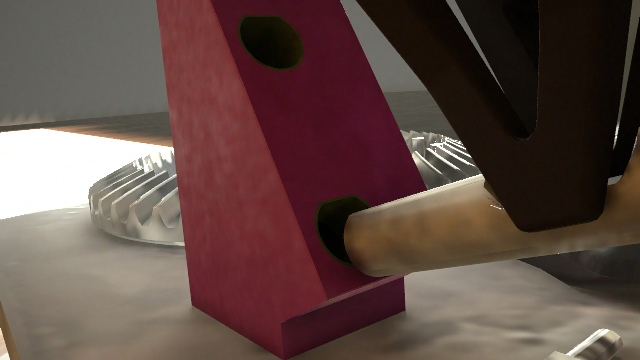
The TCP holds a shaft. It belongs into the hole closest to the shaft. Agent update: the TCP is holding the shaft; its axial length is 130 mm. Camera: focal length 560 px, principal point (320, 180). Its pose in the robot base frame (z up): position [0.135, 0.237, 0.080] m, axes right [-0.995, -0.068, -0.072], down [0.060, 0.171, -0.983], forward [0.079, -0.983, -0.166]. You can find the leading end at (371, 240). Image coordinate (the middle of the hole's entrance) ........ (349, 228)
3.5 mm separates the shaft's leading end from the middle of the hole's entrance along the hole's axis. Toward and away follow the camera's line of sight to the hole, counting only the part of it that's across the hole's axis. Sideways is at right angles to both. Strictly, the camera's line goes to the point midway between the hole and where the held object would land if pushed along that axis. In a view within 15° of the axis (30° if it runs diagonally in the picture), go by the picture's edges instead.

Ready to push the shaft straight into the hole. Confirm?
Not yet. Tilt the shaft's rear end 10° toward the top of the picture and 5° further from the camera, pivoting on its leading end. Move the shaft 6 mm toward the top of the picture and 1 mm nearer to the camera. Then push it straight in.

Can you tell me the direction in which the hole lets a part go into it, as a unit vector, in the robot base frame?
[0.56, -0.66, -0.50]

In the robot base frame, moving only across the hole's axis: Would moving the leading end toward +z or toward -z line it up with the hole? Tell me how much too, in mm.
5 mm +z

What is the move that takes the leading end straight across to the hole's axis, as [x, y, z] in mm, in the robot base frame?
[3.7, -0.4, 4.7]

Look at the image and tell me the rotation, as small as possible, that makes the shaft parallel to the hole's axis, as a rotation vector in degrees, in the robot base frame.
[9, 6, 2]
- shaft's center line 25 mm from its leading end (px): (433, 226)
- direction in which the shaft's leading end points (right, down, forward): [-0.51, 0.22, 0.83]
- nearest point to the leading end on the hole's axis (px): (356, 223)
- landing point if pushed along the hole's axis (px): (364, 244)
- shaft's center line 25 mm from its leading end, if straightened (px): (429, 206)
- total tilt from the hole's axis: 11°
